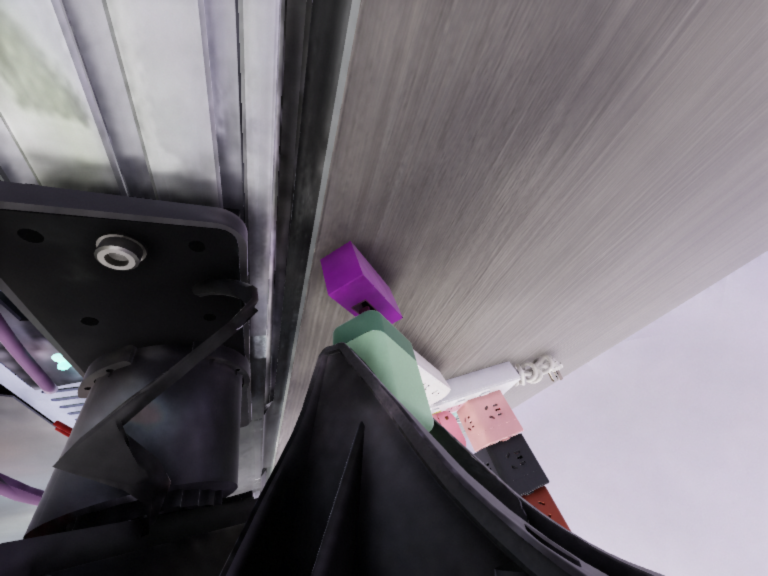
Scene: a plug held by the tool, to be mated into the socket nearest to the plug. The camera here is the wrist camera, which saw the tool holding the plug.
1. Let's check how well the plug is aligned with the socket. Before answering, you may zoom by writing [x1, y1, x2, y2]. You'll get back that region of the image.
[300, 260, 430, 390]
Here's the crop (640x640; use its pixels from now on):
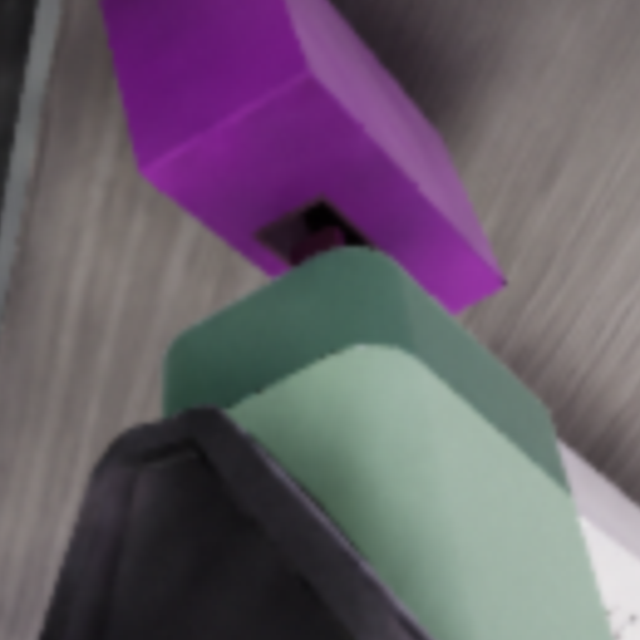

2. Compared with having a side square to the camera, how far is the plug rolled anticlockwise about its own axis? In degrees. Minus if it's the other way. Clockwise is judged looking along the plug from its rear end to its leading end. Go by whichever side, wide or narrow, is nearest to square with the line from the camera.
28

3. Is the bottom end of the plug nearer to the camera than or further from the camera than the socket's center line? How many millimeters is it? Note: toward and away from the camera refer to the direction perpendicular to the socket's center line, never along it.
0 mm

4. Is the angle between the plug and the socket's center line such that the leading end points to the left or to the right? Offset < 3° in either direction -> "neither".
right

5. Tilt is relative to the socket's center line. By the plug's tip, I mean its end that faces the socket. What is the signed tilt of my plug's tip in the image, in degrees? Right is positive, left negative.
8°

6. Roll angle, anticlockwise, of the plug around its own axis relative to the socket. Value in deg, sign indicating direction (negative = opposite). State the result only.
4

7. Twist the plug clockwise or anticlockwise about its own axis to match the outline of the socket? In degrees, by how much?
clockwise, 4°

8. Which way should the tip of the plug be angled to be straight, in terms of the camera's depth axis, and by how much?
Toward the camera, 8°

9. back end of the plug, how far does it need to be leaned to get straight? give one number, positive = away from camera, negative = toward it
+8°

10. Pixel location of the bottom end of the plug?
(347, 267)

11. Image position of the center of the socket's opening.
(326, 249)

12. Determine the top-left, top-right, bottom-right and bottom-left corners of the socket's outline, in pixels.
(260, 236), (322, 200), (387, 261), (329, 294)

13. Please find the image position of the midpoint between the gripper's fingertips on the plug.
(416, 537)

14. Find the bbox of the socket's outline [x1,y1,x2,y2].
[260, 200, 387, 294]

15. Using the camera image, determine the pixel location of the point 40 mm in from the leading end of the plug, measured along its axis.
(398, 591)

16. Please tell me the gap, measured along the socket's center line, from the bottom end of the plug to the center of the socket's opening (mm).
3 mm

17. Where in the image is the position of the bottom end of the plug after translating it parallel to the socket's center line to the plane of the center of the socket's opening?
(339, 244)

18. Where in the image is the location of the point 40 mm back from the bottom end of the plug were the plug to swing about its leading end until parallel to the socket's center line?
(462, 598)
